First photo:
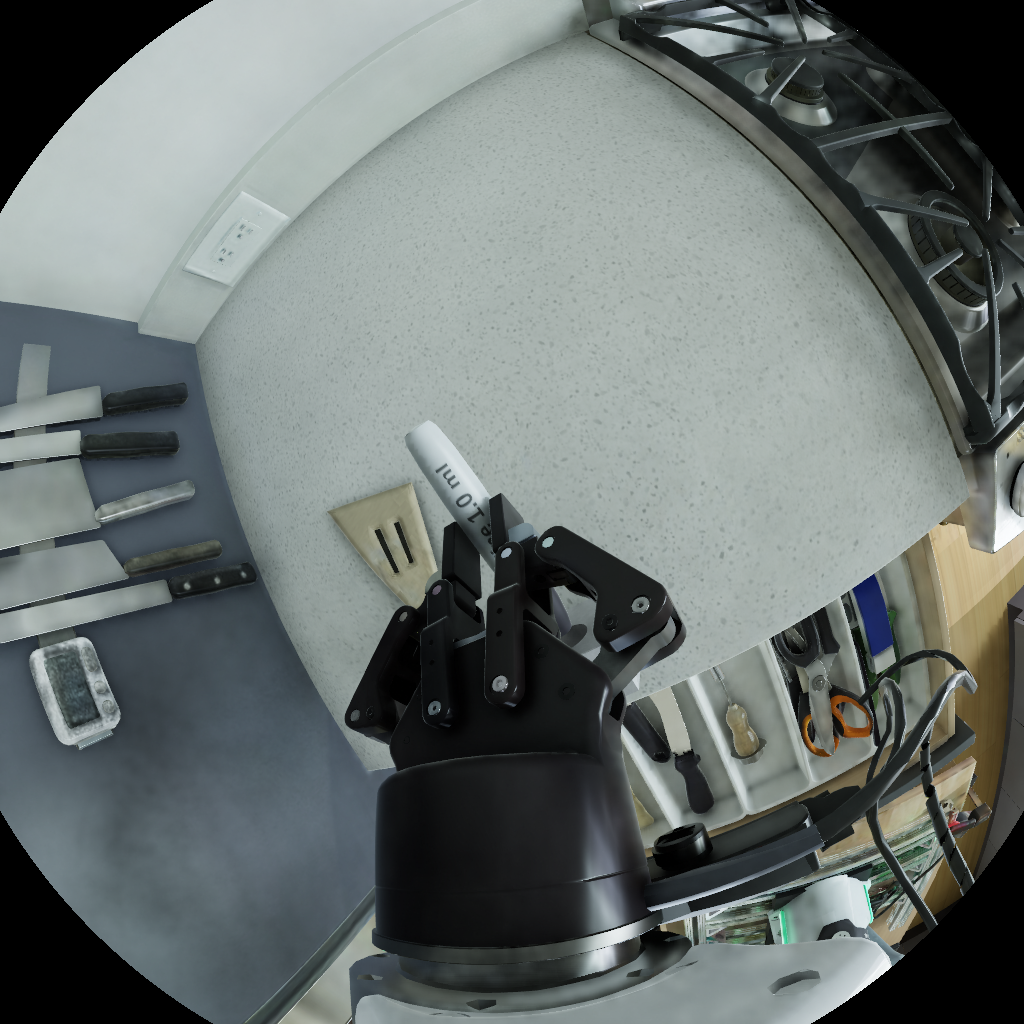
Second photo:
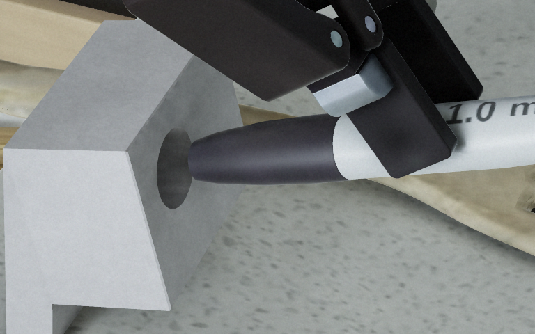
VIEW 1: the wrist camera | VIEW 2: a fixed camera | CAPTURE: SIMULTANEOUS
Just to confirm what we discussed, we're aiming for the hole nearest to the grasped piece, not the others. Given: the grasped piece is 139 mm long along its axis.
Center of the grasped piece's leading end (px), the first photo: (561, 630)
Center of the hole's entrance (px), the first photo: (567, 638)
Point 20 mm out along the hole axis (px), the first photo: (550, 614)
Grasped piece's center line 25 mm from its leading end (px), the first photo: (539, 600)
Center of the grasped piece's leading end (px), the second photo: (198, 160)
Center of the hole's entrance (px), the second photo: (175, 167)
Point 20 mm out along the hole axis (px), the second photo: (234, 169)
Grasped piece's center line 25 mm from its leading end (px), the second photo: (269, 153)
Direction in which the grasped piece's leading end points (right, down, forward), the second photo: [-0.87, 0.08, 0.48]
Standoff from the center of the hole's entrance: 9.2 mm
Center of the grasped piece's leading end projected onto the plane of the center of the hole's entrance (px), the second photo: (170, 159)
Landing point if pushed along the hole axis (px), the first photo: (569, 641)

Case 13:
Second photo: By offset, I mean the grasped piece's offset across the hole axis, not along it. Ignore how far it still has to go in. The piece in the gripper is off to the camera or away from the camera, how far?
To the camera, 3.5 mm.

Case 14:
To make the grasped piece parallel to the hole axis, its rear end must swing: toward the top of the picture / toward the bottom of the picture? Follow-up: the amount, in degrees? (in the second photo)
6.1° down

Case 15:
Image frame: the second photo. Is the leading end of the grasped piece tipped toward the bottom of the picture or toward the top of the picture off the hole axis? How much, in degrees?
6.1° down

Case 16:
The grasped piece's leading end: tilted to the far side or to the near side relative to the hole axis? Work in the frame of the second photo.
Far side

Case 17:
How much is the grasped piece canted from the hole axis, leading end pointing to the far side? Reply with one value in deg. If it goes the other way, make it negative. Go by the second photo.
+6.1

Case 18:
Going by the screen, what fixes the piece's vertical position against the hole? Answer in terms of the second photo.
Bring it lower

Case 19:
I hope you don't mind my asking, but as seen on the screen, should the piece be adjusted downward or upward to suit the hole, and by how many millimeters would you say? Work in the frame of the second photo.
Downward, 2.5 mm
